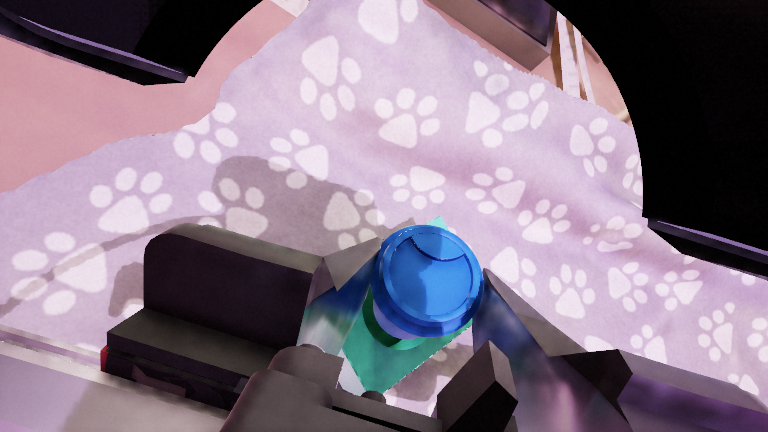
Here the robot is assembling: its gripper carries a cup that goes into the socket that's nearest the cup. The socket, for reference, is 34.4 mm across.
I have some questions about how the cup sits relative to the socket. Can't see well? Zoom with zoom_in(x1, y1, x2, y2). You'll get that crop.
zoom_in(330, 170, 540, 380)
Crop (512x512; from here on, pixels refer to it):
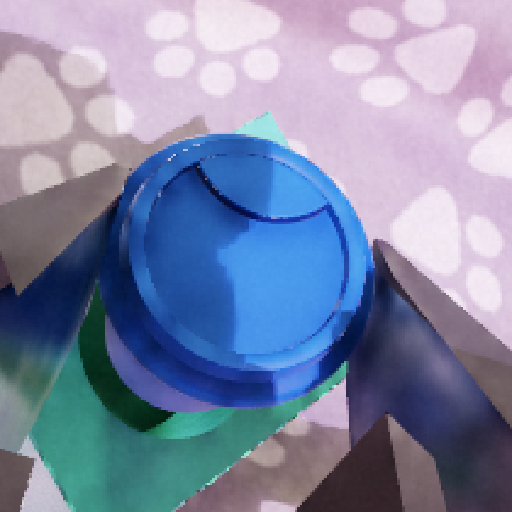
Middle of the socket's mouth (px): (172, 334)
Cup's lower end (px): (182, 333)
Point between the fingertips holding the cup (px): (237, 231)
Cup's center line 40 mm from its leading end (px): (239, 259)
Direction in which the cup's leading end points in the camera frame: [-0.15, 0.44, 0.88]
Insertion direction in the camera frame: [-0.33, 0.26, 0.91]
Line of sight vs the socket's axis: 22°
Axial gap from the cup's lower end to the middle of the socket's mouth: 4.6 mm
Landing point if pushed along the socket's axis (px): (172, 335)
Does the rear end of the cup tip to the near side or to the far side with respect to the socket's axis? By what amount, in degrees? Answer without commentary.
Near side, 8°
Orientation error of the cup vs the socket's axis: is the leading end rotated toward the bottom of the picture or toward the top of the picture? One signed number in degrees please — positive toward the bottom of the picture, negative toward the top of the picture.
12
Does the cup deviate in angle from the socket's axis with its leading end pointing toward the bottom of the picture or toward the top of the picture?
Down
